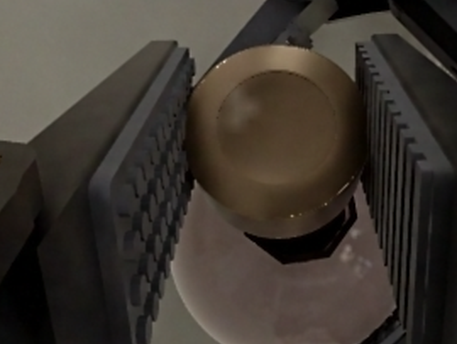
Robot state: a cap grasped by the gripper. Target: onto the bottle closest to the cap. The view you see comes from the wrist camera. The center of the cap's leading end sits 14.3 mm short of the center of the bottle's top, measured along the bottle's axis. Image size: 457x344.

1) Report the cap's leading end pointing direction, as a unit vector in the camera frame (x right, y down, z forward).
[0.00, 0.36, 0.93]
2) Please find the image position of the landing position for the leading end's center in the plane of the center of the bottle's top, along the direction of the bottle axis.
(280, 170)
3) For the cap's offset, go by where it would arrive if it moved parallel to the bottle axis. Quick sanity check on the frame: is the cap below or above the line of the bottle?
Above
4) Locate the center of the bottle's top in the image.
(298, 203)
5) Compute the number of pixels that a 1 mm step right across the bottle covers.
5.1
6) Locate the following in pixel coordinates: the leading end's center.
(278, 156)
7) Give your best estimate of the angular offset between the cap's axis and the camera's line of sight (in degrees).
19
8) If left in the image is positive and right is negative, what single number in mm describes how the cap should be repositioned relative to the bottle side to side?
-3.5 mm
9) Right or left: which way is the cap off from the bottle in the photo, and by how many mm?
Left, 3.5 mm
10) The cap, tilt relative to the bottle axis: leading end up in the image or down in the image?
down
